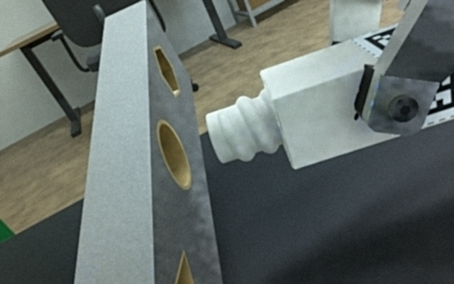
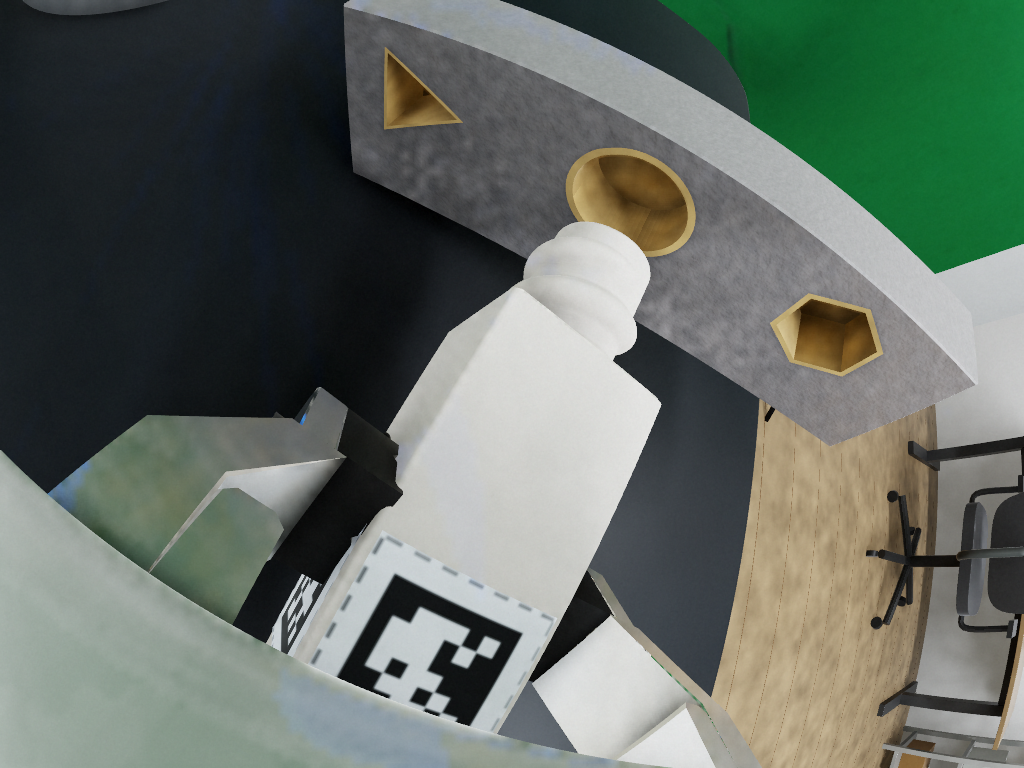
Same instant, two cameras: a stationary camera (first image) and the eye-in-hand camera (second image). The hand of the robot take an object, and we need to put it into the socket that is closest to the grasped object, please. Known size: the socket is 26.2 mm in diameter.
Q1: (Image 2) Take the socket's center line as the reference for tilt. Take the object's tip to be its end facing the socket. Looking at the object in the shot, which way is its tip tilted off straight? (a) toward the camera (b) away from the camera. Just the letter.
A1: a

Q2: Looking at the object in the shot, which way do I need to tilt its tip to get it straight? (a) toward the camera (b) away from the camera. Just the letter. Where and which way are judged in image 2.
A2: b

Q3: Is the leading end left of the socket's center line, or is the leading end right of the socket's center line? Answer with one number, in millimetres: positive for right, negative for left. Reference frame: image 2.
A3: 0.4
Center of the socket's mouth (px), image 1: [175, 154]
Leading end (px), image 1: [214, 139]
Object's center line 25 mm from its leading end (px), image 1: [275, 118]
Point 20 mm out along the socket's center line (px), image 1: [221, 136]
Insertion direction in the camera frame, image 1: [-0.92, 0.35, 0.16]
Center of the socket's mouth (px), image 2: [628, 205]
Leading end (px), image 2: [602, 258]
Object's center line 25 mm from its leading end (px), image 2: [547, 362]
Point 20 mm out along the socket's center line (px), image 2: [595, 267]
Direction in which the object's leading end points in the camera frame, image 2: [0.46, -0.82, 0.33]
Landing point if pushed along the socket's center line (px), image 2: [629, 207]
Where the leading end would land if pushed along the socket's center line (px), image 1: [175, 154]
